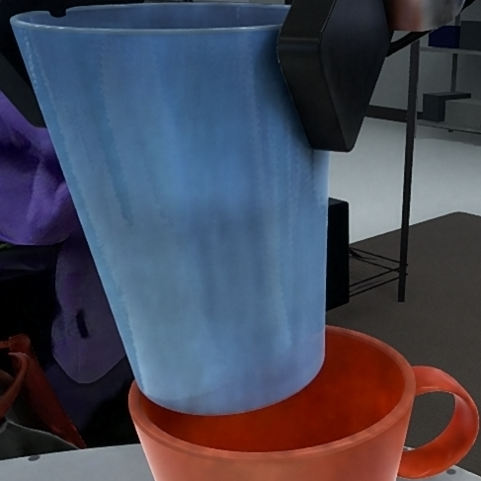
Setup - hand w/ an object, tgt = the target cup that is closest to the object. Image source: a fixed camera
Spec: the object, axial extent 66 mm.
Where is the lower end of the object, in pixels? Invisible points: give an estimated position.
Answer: (233, 363)
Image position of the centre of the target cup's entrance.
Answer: (277, 377)
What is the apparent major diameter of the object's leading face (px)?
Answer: 189 px
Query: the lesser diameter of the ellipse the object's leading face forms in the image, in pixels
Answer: 96 px
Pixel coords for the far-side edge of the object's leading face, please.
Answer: (232, 320)
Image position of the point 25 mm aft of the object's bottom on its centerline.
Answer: (216, 252)
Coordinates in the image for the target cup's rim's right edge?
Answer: (403, 367)
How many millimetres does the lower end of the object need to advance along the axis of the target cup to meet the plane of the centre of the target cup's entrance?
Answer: 2.9 mm
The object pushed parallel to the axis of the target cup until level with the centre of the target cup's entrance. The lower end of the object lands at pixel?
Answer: (234, 375)
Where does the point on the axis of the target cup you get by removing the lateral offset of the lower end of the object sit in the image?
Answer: (276, 365)
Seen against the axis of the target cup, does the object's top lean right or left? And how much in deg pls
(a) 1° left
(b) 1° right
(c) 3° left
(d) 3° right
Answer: c
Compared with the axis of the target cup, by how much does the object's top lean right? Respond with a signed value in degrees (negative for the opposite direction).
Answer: -3
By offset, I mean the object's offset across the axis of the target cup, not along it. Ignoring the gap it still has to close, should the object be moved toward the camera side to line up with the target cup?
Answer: Yes
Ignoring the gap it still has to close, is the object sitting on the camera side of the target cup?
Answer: No
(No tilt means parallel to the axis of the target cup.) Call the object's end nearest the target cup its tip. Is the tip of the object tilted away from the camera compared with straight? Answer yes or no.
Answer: yes
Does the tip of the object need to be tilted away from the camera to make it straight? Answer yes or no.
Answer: no
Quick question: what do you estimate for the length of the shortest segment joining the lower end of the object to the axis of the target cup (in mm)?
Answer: 9.0 mm
